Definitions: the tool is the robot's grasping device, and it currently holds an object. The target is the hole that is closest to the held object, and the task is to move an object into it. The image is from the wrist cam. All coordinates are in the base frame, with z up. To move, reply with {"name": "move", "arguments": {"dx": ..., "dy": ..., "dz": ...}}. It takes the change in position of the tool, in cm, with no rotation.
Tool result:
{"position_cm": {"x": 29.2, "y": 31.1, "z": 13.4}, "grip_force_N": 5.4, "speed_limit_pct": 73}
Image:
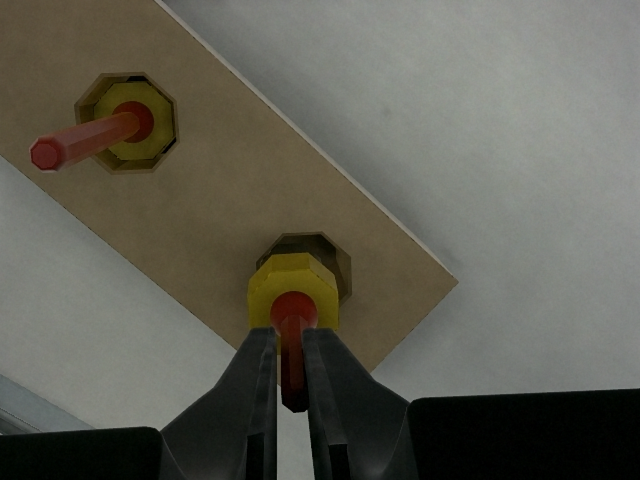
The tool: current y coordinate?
31.1
